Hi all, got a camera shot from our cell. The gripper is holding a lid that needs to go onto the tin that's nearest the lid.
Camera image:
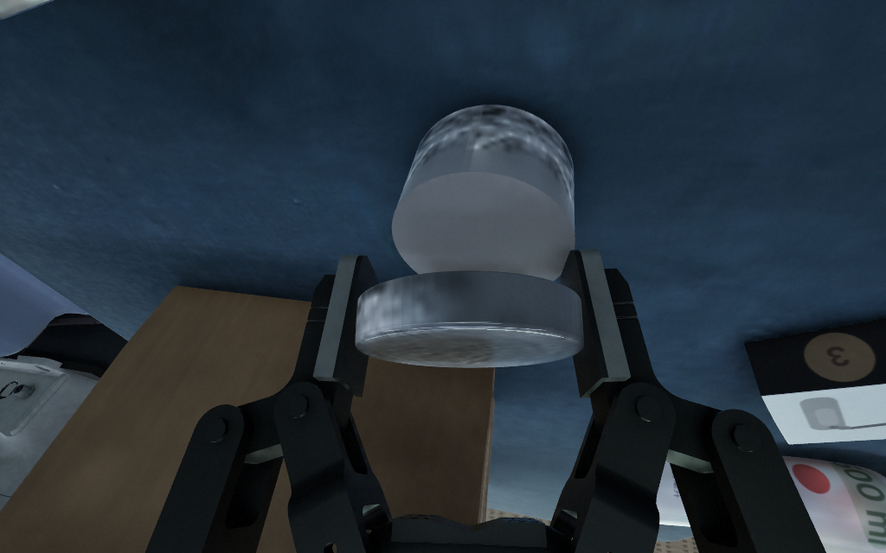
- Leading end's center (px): (467, 309)
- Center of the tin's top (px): (479, 246)
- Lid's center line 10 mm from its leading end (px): (467, 344)
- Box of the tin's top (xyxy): [393, 171, 575, 298]
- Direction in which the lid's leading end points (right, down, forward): [0.01, -0.94, 0.35]
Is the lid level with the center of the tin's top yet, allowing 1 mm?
No
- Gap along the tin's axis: 24.7 mm
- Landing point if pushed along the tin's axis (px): (478, 245)
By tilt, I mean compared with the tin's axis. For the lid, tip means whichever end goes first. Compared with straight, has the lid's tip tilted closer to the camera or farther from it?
Closer to the camera.
